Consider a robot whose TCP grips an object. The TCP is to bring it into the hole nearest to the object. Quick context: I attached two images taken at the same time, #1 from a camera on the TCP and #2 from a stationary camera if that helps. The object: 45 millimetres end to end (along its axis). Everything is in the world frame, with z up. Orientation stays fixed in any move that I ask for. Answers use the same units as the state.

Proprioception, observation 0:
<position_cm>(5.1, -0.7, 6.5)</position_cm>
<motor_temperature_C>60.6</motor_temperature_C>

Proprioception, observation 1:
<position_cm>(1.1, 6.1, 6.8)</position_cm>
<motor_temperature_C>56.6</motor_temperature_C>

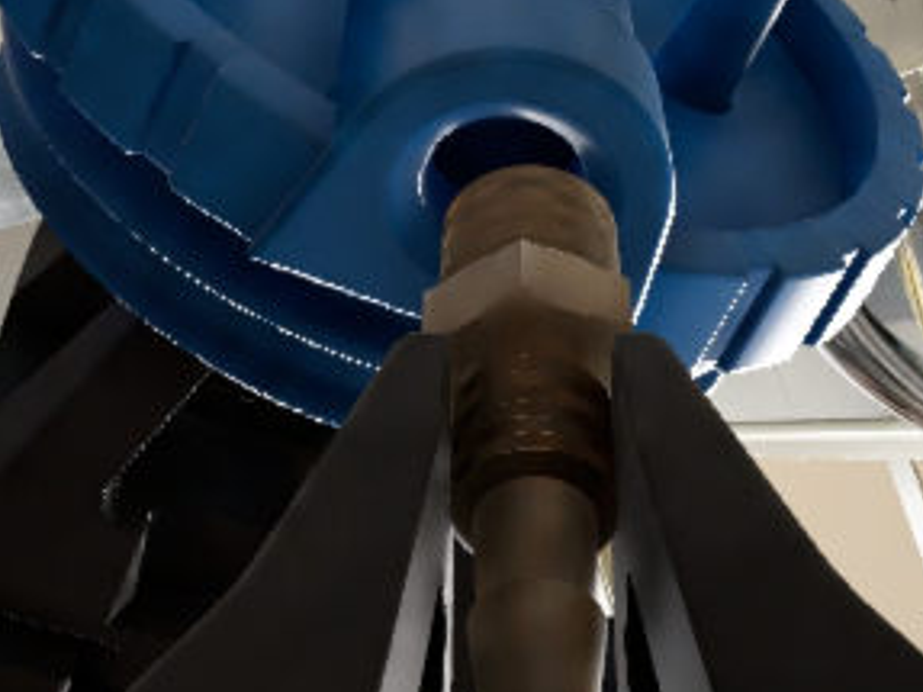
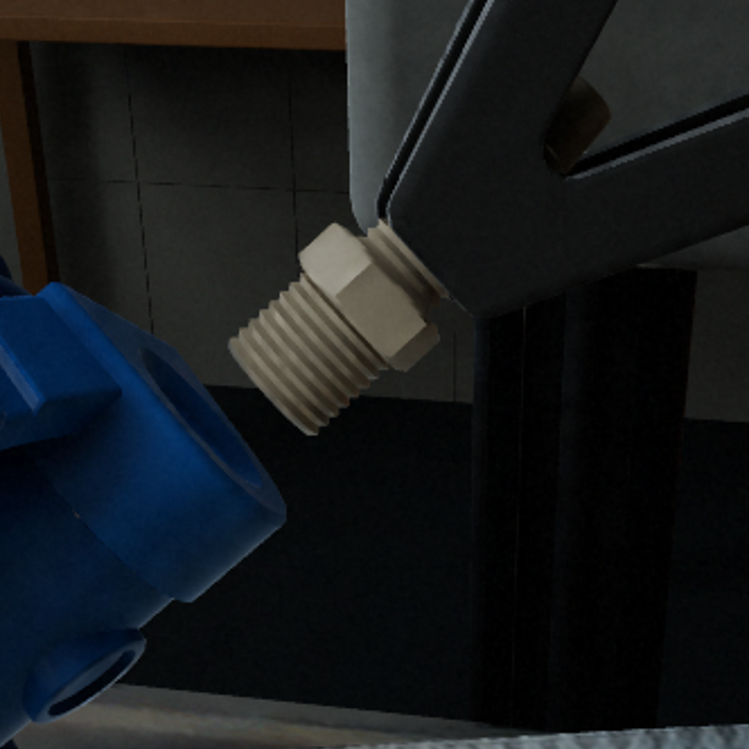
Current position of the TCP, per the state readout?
(1.1, 6.1, 6.8)
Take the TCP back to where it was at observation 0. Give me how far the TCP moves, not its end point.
(4.0, -6.8, -0.3)
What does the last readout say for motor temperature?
56.6 C
